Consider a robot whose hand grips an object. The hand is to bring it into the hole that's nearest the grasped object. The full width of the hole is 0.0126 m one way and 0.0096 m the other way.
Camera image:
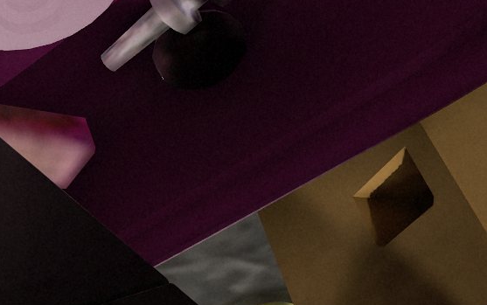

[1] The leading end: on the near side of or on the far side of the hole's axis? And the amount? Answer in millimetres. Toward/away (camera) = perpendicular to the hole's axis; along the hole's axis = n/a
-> 2.4 mm to the near side
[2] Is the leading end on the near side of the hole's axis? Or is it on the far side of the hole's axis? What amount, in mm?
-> 2.4 mm to the near side
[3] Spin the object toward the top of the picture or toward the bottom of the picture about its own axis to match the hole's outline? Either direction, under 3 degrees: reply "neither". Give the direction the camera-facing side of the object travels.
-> neither
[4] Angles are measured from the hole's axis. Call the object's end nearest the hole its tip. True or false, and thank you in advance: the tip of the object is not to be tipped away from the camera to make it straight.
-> True
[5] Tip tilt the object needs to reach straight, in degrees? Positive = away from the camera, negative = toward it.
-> -10°
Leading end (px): (74,154)
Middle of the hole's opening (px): (392,198)
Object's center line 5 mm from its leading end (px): (38,150)
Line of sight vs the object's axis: 58 degrees
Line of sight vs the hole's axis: 46 degrees
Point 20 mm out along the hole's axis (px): (276,189)
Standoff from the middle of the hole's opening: 50.9 mm
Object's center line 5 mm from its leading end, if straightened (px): (35,151)
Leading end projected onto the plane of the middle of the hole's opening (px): (405,184)
